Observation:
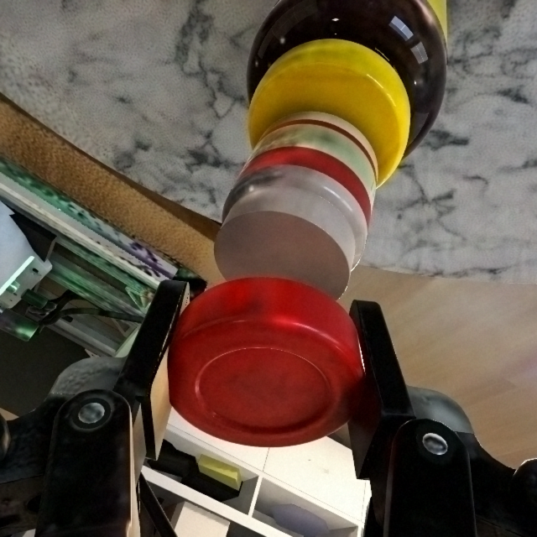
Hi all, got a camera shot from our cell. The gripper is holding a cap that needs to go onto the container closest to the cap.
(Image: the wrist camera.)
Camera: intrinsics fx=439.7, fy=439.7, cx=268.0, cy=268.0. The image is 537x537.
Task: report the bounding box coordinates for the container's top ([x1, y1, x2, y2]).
[214, 210, 349, 312]
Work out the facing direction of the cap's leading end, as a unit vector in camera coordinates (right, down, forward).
[0.05, -0.61, 0.79]
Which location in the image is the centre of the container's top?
(279,267)
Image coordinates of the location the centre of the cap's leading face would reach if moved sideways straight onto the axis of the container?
(251,345)
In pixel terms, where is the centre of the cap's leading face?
(266,347)
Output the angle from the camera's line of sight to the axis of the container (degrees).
47°
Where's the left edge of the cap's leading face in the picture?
(175,328)
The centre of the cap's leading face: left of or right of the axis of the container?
right
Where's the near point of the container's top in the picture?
(296,215)
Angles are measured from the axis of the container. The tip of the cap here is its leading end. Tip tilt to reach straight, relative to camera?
11° toward the camera.
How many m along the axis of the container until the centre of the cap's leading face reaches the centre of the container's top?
0.0274 m
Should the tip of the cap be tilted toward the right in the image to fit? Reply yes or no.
yes
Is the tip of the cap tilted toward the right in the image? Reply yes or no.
no
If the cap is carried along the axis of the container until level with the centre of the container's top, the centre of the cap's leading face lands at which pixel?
(292,268)
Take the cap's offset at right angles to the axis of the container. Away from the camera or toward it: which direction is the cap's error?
Toward the camera.
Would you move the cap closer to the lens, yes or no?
No
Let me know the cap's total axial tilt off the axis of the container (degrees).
15°
